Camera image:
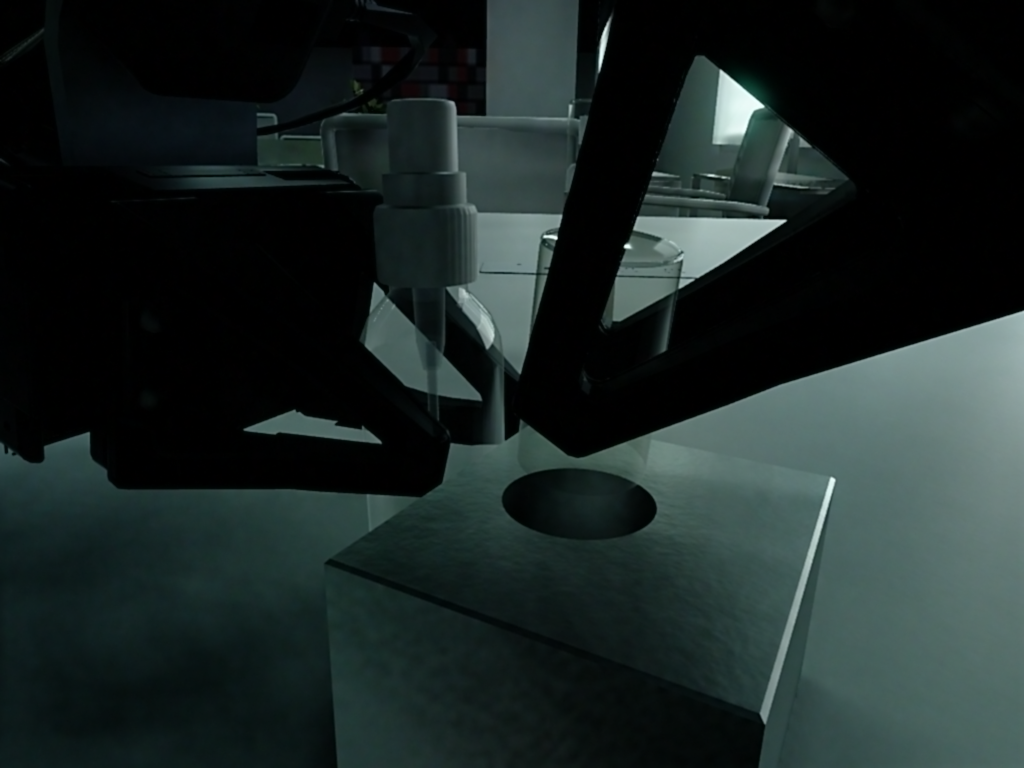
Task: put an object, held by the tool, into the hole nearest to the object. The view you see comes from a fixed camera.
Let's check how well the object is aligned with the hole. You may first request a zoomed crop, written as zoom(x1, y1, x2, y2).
zoom(410, 280, 760, 630)
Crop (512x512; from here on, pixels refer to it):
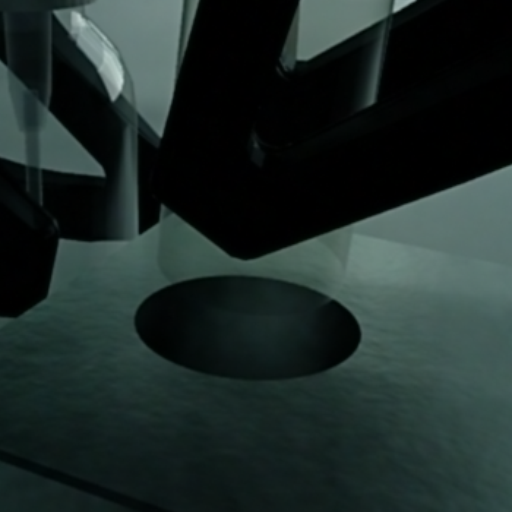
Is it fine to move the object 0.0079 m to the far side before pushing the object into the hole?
No. That move goes the wrong way. Tilt the object's top 4° left and 7° to the far side, pivoting on its bottom. Move the object 0.0079 m to the near side. Then slide it straight in.
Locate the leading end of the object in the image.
(249, 262)
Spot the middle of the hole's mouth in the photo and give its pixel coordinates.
(246, 322)
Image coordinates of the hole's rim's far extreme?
(249, 275)
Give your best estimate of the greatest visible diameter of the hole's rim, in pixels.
227
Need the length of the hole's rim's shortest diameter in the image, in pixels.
104
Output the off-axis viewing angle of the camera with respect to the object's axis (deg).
60
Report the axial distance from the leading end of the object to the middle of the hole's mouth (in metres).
0.0045
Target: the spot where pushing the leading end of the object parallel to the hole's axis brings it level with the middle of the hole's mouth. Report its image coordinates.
(247, 294)
